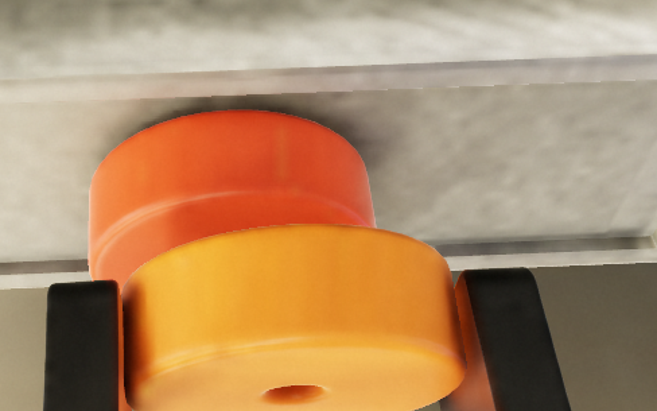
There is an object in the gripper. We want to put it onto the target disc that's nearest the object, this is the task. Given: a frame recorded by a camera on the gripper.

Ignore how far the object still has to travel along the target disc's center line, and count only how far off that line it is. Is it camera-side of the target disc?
Yes.

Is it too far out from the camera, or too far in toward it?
Too far in toward the camera, 12.0 mm.

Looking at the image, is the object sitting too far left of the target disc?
No

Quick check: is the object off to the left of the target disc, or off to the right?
It's off to the right.

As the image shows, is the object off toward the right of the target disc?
Yes

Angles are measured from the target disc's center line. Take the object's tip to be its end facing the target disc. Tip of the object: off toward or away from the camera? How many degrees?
Toward, 8°
